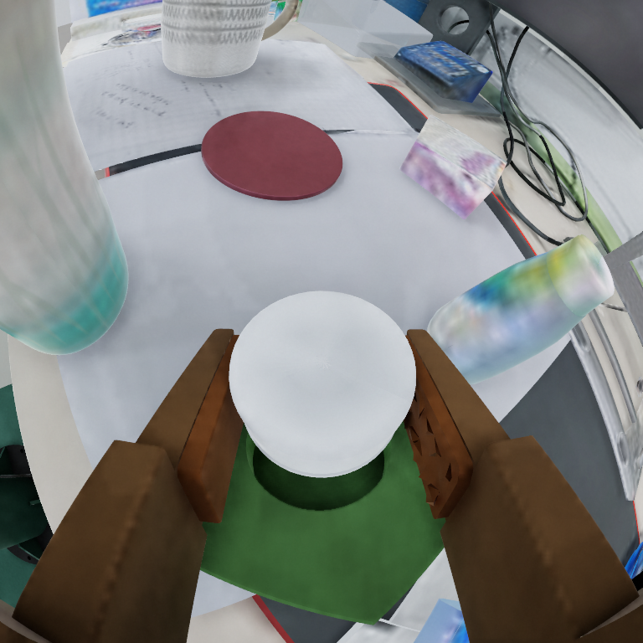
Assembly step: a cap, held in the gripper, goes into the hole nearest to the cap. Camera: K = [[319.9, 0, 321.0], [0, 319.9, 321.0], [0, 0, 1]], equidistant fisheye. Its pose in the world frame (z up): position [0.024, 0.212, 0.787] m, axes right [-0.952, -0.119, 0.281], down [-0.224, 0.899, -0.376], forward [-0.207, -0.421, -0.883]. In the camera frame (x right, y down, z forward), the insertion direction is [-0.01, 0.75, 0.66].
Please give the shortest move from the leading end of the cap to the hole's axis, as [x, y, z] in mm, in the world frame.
[0.4, 0.6, 0.1]
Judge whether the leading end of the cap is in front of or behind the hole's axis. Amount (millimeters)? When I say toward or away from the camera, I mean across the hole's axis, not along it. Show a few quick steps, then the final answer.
Leading end at (321, 399), hole at (318, 440)
Gap along the axis ≈ 16.3 mm
Pushed straight in, it lands at (320, 438)
Its miss has a component of 2.2 px away from the viewer
Scale that way ≈ 3.73 px/mm
Offset = 2.2 / 3.73 = 0.6 mm
=> Behind, 0.6 mm
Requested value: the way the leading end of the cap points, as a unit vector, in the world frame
[-0.28, 0.17, -0.95]
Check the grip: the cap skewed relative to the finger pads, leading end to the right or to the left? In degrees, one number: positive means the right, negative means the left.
0
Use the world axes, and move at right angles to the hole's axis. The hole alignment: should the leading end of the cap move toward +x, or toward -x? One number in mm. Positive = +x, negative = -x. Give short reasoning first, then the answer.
Move to the right ≈ -0.5 mm, along [-0.96, -0.11, 0.28]
Move away from the viewer ≈ -0.6 mm, along [-0.01, -0.91, -0.41]
x: -0.5 × -0.96 + -0.6 × -0.01 = 0.5 mm
=> 0.5
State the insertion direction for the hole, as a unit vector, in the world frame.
[-0.30, 0.39, -0.87]
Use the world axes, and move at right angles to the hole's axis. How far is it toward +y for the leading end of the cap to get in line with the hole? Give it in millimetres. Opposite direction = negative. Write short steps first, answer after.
Move to the right ≈ -0.5 mm, along [-0.96, -0.11, 0.28]
Move away from the viewer ≈ -0.6 mm, along [-0.01, -0.91, -0.41]
y: -0.5 × -0.11 + -0.6 × -0.91 = 0.6 mm
=> 0.6
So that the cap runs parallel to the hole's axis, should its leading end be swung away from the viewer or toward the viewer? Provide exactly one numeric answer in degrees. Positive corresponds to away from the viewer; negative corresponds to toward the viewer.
-14
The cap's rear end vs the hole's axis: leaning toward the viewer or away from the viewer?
Toward
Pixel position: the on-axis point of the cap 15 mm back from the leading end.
(323, 364)
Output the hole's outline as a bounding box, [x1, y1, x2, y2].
[245, 383, 391, 510]
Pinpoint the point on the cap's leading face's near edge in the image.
(320, 478)
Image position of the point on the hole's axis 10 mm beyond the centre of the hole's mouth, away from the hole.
(318, 418)
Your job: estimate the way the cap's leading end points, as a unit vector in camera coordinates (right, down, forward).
[-0.02, 0.57, 0.82]
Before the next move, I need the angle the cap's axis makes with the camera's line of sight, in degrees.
21 deg
